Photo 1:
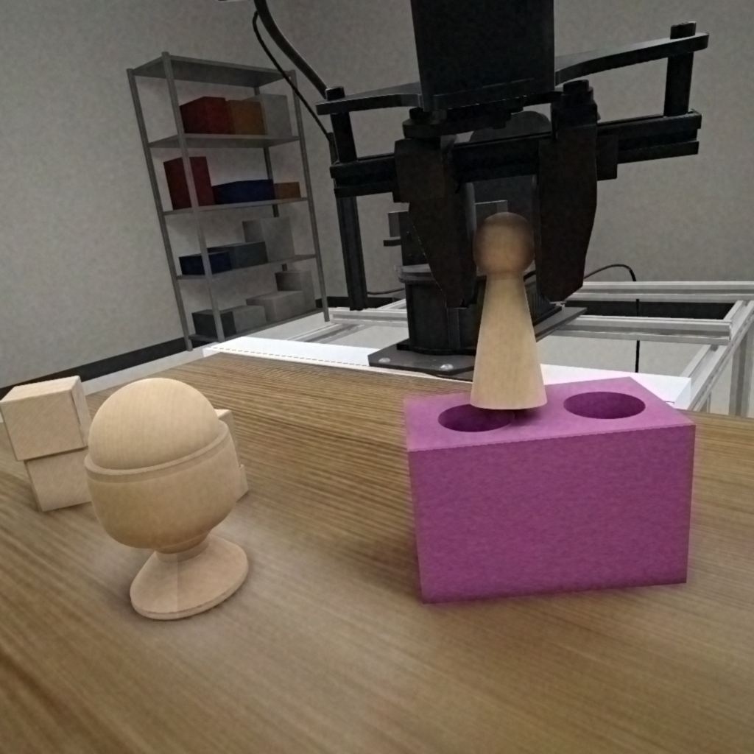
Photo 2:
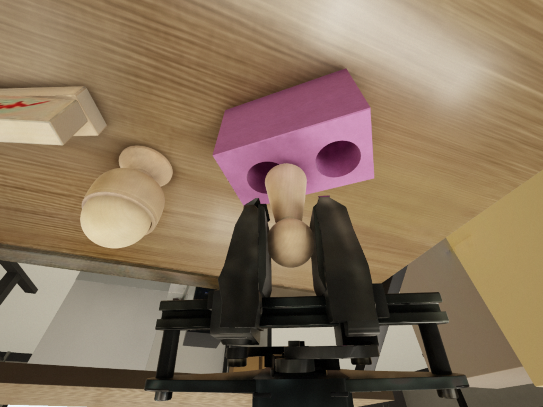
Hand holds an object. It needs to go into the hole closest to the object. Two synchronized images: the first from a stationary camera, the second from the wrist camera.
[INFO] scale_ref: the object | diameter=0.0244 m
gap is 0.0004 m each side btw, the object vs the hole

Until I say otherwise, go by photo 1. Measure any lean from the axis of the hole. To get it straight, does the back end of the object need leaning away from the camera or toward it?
Toward the camera
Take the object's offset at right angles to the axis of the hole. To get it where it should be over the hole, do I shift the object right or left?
left
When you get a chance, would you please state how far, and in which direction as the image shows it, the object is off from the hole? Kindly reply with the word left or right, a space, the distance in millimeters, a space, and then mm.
right 10.7 mm
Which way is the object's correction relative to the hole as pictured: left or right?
Left
